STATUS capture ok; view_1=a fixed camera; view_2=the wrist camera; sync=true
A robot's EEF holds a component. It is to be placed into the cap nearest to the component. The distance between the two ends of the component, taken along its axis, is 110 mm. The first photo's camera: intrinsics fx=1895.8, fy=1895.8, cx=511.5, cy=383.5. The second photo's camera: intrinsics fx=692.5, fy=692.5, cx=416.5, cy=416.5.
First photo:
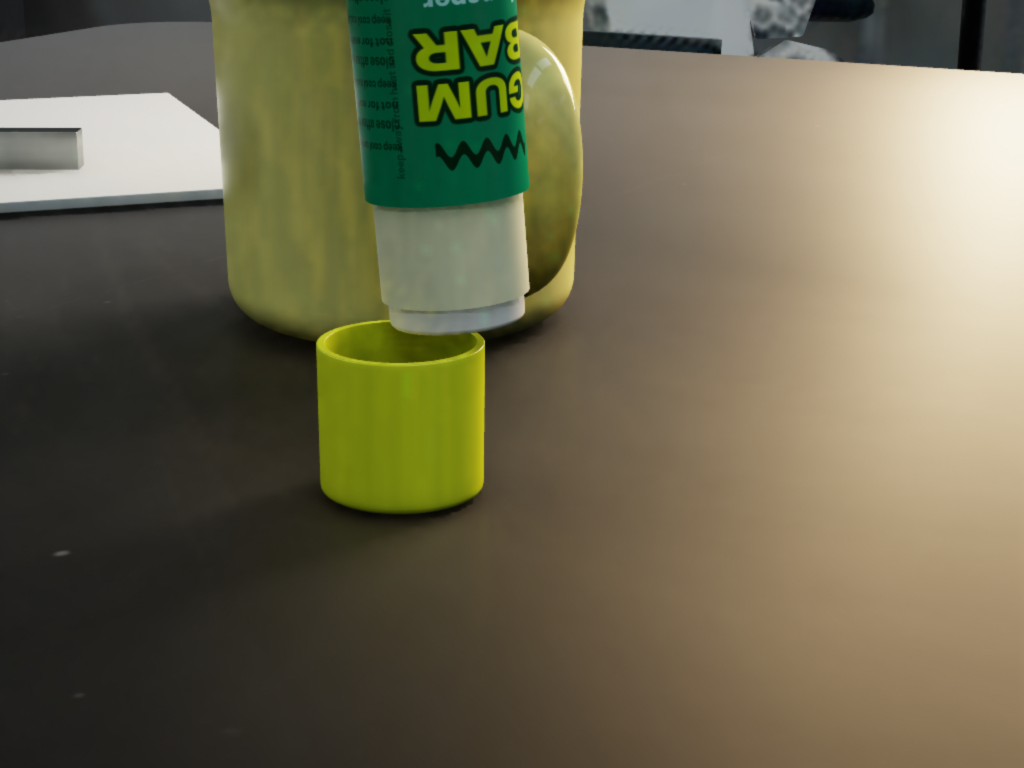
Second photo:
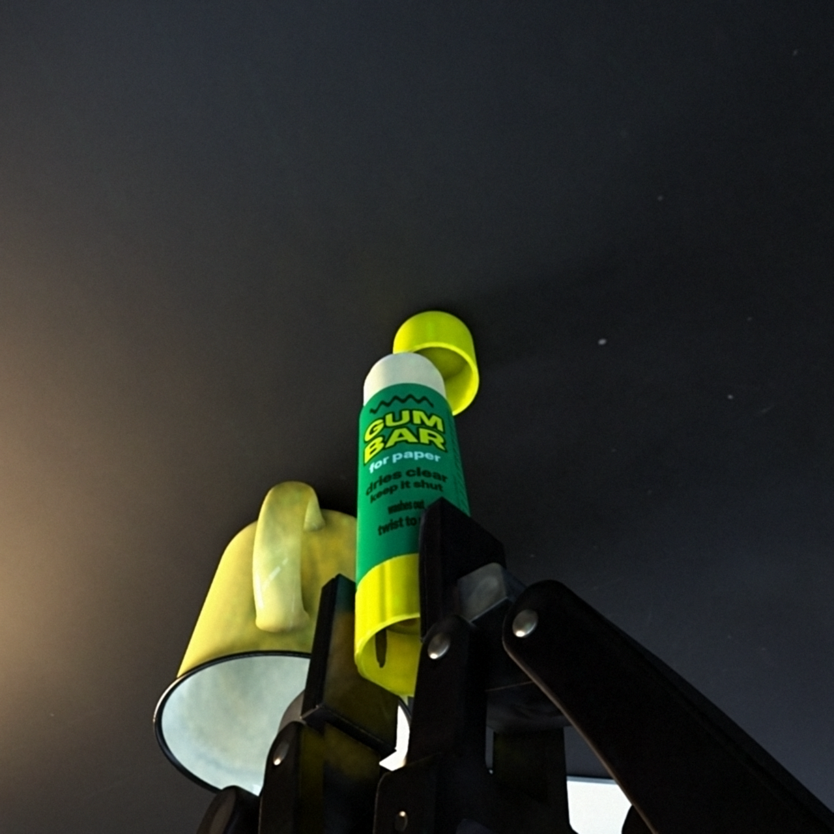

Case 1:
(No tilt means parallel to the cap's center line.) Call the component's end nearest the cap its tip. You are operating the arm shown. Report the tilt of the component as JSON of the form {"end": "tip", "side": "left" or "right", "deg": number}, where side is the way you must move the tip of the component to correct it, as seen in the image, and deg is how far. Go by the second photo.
{"end": "tip", "side": "right", "deg": 3.3}
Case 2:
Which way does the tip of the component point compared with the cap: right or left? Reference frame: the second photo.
Left
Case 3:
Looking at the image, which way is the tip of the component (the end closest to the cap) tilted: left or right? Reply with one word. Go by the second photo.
left
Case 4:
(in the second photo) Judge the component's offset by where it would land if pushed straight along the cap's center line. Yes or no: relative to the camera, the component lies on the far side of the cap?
No
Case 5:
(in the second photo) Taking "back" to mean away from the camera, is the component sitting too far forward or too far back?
too far forward
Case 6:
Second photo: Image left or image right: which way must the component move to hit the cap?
Image right
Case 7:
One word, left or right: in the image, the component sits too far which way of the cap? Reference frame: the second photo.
left
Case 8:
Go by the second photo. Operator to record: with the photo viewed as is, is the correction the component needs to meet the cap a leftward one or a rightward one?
Rightward
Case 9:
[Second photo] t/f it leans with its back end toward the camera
false
